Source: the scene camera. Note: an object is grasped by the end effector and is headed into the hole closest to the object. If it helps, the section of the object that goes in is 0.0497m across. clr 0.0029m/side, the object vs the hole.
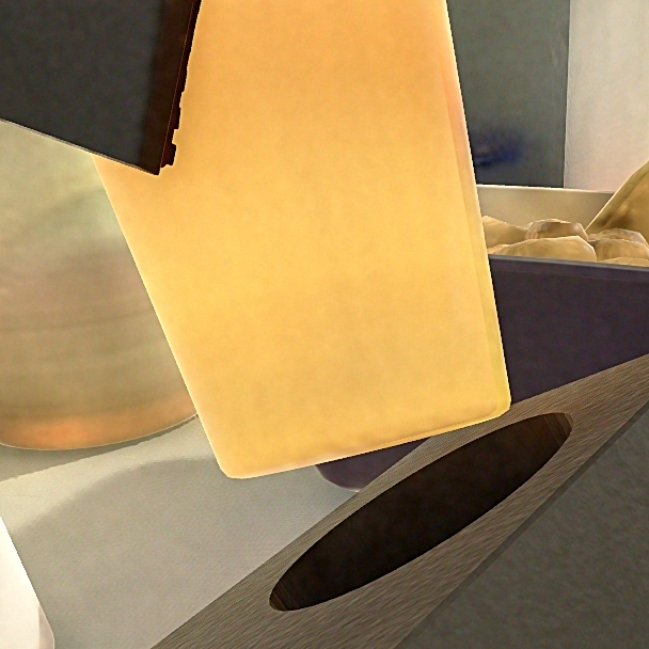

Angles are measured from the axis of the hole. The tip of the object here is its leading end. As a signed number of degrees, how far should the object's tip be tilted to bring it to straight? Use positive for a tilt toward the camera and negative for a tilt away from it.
-9°
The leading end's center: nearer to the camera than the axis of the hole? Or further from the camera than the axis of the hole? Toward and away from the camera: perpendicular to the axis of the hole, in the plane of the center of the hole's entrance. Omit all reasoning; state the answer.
Further
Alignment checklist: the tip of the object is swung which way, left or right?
left
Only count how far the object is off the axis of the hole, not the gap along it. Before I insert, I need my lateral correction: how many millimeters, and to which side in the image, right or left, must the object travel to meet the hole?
1.3 mm, right
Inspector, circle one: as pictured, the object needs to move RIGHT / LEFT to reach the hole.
Right
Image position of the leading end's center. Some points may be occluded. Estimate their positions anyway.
(374, 446)
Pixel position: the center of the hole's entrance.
(420, 502)
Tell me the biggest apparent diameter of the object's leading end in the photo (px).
293
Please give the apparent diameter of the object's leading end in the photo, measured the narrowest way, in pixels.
11
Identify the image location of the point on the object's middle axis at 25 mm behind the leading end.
(330, 288)
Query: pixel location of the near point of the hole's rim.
(446, 540)
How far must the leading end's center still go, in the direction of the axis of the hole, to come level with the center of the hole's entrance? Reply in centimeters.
1.10 cm
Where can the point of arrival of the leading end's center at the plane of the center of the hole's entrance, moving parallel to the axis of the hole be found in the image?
(412, 503)
